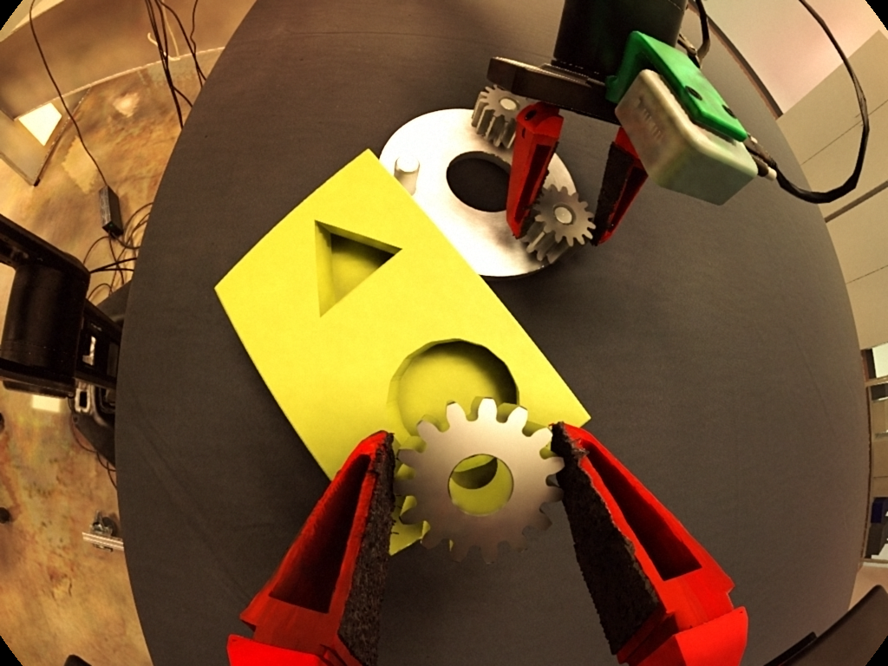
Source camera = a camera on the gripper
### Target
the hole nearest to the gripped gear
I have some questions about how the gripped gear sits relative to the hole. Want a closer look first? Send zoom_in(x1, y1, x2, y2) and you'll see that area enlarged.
zoom_in(300, 250, 670, 620)
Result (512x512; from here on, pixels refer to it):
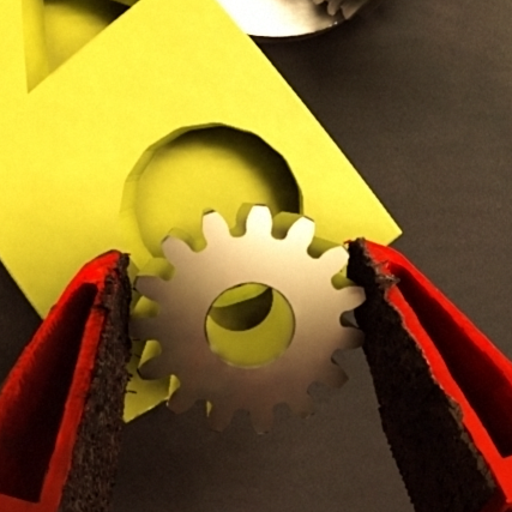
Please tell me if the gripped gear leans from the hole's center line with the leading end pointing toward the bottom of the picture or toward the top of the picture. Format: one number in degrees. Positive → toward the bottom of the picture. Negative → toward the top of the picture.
5
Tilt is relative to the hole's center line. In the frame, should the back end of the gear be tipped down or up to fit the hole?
down
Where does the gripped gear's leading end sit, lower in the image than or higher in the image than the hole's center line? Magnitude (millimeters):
Lower, 17.3 mm
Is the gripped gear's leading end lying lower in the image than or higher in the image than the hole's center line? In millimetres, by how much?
Lower, 17.3 mm
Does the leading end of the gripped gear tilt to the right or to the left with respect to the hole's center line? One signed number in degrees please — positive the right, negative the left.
-7
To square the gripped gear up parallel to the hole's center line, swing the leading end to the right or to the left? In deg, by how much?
Right, 7°
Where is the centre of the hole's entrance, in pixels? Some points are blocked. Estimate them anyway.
(210,216)
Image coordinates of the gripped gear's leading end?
(238,298)
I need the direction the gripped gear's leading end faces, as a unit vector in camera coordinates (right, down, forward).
[0.00, 0.16, 0.99]
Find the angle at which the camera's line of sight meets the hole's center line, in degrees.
9°
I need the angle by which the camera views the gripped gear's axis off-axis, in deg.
12°
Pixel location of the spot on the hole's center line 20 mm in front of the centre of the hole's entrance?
(199,228)
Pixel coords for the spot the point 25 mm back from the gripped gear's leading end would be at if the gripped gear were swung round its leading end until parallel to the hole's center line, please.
(231,337)
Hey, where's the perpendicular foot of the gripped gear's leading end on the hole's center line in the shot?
(206,220)
